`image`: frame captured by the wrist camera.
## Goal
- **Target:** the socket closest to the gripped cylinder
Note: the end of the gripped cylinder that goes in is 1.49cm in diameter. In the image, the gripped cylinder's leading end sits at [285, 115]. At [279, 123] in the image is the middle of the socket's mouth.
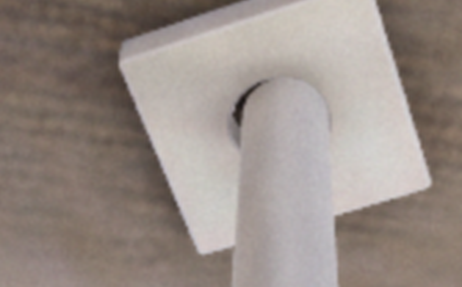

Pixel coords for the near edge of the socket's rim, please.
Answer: [274, 79]

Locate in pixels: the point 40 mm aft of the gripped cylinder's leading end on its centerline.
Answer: [288, 239]

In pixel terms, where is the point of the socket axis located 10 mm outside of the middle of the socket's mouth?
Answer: [282, 150]

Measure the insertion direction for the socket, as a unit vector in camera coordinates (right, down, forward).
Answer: [-0.01, -0.48, 0.88]

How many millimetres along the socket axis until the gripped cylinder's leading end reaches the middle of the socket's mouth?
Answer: 3.4 mm

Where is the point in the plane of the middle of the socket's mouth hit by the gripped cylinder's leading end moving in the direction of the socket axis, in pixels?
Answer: [283, 107]

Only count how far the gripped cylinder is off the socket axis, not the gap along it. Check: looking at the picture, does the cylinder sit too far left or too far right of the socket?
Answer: Too far right

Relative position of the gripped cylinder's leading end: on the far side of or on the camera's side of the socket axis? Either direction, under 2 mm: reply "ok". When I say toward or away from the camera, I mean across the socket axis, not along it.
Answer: camera's side

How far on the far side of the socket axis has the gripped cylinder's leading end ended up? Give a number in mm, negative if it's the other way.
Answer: -3.2

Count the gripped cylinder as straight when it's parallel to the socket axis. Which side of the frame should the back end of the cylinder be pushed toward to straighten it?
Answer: Right

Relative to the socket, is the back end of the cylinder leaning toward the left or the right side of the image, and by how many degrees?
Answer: Toward the left side, 2 degrees
